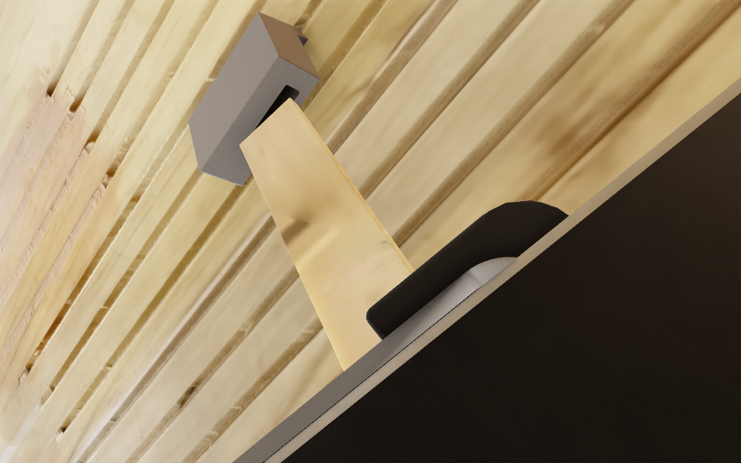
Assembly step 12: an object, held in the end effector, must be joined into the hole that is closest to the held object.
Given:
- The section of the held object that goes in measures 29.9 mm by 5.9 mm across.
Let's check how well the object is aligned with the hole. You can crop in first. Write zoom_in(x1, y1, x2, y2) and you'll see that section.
zoom_in(50, 0, 430, 380)
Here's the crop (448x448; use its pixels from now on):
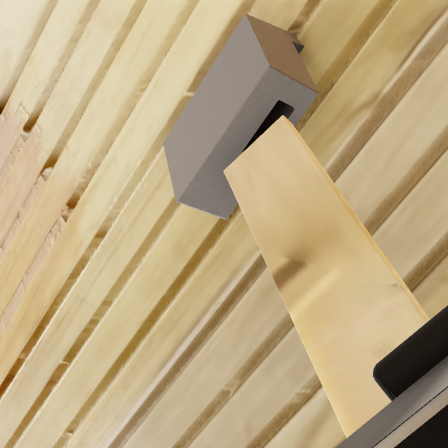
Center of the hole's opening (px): [264, 135]
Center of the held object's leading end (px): [257, 147]
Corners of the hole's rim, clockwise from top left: [278, 99], [295, 108], [252, 168], [235, 161]
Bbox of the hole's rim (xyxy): [235, 99, 295, 168]
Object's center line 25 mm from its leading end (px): [276, 180]
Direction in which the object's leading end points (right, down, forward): [-0.38, -0.58, 0.72]
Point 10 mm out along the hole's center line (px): [270, 149]
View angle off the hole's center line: 36 deg
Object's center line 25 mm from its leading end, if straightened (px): [273, 189]
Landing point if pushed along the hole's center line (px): [244, 111]
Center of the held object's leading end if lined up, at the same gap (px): [279, 170]
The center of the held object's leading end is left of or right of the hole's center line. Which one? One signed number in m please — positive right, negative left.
-0.0042
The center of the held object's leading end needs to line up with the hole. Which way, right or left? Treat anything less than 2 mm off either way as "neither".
Right
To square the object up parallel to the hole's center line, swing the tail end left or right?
Left
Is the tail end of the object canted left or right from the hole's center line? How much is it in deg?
5 deg right
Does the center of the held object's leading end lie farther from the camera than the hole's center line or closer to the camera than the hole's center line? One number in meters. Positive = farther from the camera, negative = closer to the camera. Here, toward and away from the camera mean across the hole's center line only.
-0.0134
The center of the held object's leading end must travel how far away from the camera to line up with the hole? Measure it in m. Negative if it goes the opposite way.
0.0134
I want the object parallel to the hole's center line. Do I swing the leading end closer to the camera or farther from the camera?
Closer
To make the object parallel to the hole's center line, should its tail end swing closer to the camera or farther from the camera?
Farther
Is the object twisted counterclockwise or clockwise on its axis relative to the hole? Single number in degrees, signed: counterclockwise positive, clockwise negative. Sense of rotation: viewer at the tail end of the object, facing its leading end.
-15
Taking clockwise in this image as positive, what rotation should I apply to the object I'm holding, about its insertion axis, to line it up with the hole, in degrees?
-15°
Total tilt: 9 deg
